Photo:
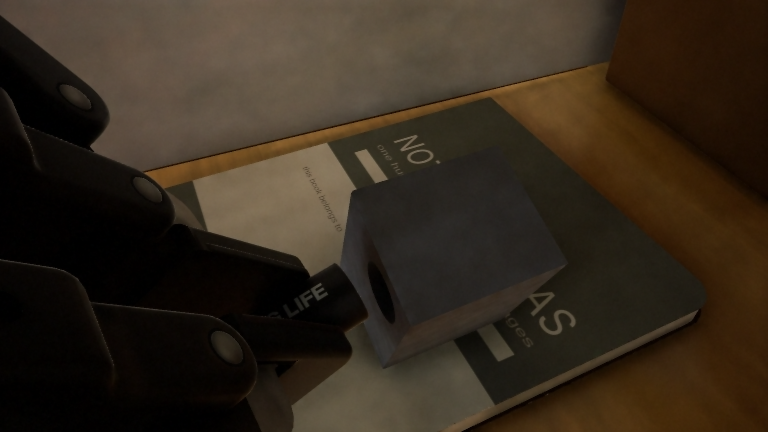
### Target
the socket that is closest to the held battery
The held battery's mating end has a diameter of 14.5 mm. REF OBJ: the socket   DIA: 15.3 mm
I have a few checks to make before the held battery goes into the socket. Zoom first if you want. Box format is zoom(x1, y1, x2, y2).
zoom(270, 190, 420, 340)
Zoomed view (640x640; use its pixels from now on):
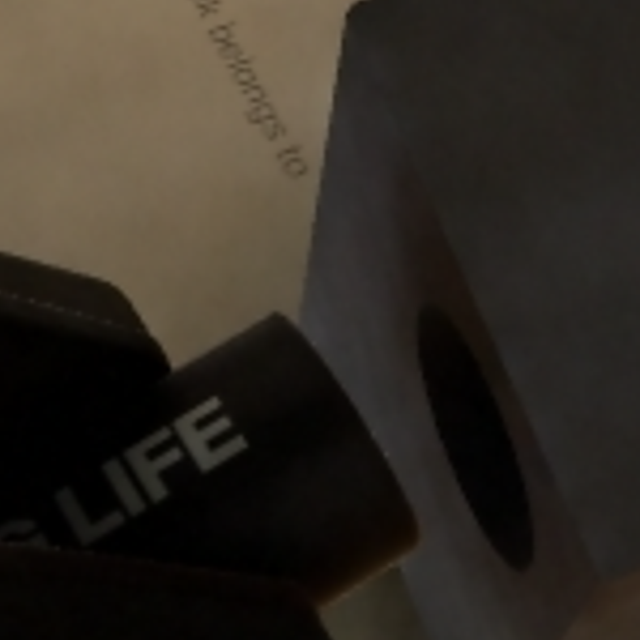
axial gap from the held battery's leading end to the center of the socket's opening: 0.0070 m

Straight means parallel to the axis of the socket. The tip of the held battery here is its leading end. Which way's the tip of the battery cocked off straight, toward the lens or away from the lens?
Toward

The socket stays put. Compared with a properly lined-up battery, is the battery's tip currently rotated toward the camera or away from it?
The tip is rotated 6° toward the camera.

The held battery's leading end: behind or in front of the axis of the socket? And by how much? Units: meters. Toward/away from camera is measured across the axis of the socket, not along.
0.0055 m in front
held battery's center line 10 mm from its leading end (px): [184, 531]
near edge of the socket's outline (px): [506, 426]

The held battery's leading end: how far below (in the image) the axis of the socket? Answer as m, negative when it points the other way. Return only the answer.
-0.0028
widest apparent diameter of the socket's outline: 286 px
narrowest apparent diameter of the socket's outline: 65 px
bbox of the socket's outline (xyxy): [416, 302, 533, 572]
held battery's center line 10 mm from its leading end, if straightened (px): [167, 492]
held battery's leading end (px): [352, 423]
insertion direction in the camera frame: [0.91, -0.30, 0.28]
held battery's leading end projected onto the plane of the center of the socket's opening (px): [477, 377]

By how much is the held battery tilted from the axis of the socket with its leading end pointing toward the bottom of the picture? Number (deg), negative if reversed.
-12

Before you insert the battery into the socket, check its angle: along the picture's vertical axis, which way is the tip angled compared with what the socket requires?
Up
